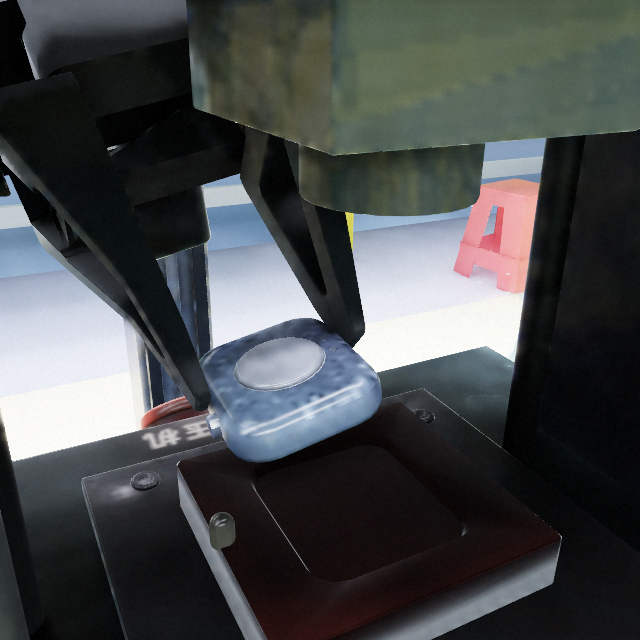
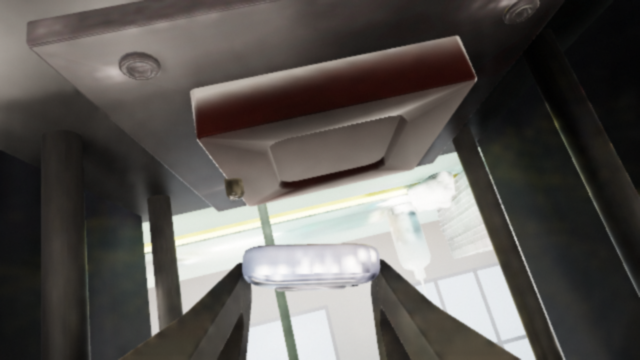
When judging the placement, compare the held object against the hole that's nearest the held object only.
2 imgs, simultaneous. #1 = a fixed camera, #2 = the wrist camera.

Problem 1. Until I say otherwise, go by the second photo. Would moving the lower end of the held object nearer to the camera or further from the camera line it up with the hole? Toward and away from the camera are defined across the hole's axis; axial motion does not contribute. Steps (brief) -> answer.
The second photo: leading end at (310,253), hole at (336,158)
The first photo: leading end at (287,396), hole at (355,496)
Let g be the gap along the axis, d the offset away from the second photo's camera, and s the offset to the right in the second photo
s ≈ -16.5 mm
In the second photo it looks 27.1 mm out along the axis: 0.94 g + 0.35 d + 0.02 s = 27.1
In the first photo it looks 23.5 mm out along the axis: 0.78 g - 0.51 d + 0.36 s = 23.5
Solving: g = 32.3 mm, d = -8.3 mm
Final answer: Further

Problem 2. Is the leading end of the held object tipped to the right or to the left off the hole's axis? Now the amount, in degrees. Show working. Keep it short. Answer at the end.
Leading end at (310,253)
10 mm back along its center line: (310,285)
If it were straight, that would be at (317,284)
The difference has a component of 6.5 px to the left
At about 3.19 px/mm, that's 6.5 / 3.19 = 2.0 mm
Its back end leans asin(2.0 / 10) = 12° that way, so its leading end points to the right
Final answer: Right, 12°

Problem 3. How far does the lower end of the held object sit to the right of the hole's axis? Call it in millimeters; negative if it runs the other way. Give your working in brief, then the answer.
Leading end at (310,253), hole at (336,158)
Gap along the axis ≈ 32.3 mm
Pushed straight in, it lands at (289,161)
Its miss has a component of 45.9 px to the left
Scale that way ≈ 2.78 px/mm
Offset = 45.9 / 2.78 = 16.5 mm
Final answer: -16.5
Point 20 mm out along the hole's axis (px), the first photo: (357,434)
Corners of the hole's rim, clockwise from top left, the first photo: (240,468), (379,428), (484,527), (320,591)
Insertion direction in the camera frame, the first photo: [-0.01, 0.92, 0.40]
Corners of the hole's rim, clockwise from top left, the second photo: (261,143), (414,110), (386,168), (280,192)
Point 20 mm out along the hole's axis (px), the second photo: (349,210)
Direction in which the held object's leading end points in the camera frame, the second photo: [-0.03, -0.95, 0.31]
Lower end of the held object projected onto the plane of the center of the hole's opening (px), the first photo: (288,499)

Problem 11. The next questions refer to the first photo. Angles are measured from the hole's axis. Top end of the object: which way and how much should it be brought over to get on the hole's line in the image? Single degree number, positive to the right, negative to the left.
10°
